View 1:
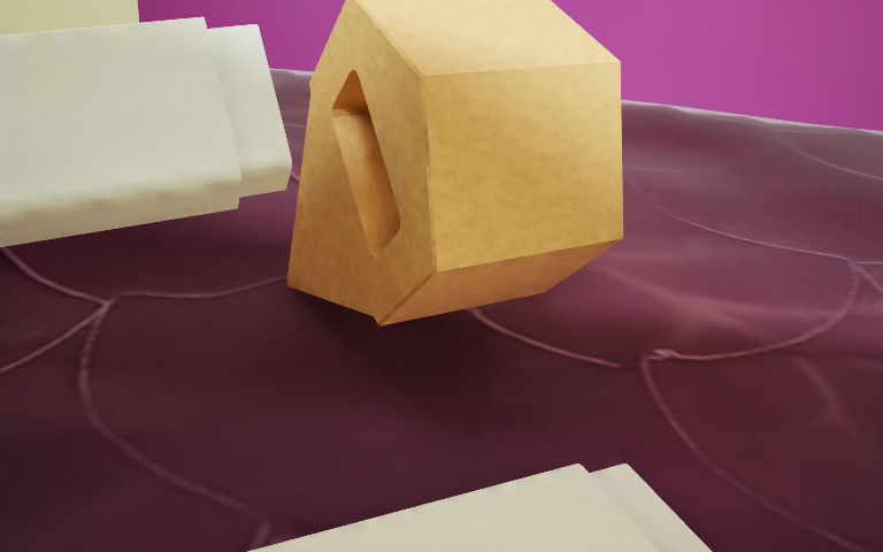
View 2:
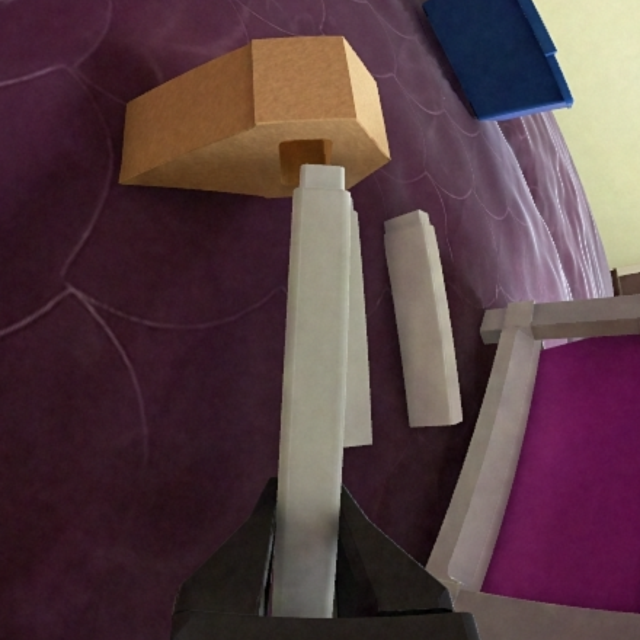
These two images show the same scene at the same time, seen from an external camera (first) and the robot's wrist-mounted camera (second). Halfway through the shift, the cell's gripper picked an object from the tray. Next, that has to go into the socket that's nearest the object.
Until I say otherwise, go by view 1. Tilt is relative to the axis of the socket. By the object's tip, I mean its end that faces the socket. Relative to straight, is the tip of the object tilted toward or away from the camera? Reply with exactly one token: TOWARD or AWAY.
TOWARD

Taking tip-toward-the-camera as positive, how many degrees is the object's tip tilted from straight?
6 degrees

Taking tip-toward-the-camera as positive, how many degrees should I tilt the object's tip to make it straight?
-6 degrees

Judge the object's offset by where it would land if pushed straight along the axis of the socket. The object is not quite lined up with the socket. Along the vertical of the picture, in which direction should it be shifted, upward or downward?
Downward

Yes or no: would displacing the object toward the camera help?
Yes

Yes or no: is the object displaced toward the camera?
No

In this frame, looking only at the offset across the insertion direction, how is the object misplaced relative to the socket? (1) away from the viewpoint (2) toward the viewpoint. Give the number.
1

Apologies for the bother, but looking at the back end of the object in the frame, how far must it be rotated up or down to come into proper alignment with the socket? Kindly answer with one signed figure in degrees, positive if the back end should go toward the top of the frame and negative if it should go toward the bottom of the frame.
+2°

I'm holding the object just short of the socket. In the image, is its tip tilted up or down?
Up
